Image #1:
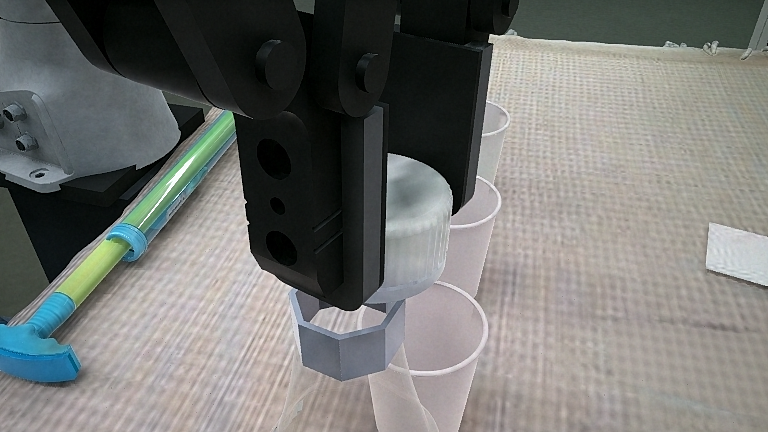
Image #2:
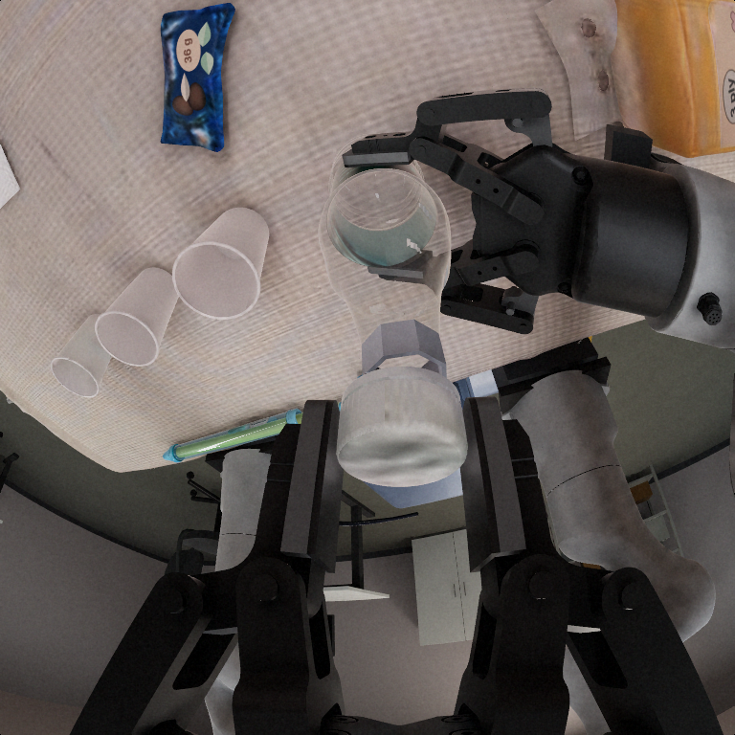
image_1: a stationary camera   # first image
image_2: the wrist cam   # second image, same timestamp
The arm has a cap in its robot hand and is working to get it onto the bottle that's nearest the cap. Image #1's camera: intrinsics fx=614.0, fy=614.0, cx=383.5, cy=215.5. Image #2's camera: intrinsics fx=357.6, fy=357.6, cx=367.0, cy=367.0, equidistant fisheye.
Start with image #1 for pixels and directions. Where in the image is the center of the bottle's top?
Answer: [346, 295]
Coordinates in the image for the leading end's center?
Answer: [371, 254]
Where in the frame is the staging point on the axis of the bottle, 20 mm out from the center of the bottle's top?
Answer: [342, 224]
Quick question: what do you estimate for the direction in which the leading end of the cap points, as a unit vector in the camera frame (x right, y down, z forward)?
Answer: [-0.04, 0.84, 0.55]
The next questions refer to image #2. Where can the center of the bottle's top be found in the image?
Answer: [406, 381]
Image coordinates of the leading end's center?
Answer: [400, 405]
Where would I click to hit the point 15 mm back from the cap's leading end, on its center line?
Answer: [402, 456]
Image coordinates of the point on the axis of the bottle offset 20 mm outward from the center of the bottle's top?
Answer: [413, 440]
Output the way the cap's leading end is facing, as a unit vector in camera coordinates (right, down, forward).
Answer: [0.03, -0.74, 0.67]
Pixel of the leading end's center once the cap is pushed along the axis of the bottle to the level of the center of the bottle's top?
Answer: [396, 371]
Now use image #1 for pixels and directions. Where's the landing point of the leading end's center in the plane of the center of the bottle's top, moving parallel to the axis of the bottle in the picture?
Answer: [372, 296]
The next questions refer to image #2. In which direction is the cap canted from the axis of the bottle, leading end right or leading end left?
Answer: right
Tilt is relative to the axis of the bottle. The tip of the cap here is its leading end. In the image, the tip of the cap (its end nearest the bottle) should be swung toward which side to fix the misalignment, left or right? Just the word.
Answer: left
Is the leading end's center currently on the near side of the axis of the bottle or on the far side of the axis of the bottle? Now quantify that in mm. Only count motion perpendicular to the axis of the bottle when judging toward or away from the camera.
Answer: near side, 5 mm
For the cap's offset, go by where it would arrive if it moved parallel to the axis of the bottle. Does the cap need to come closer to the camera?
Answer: No.
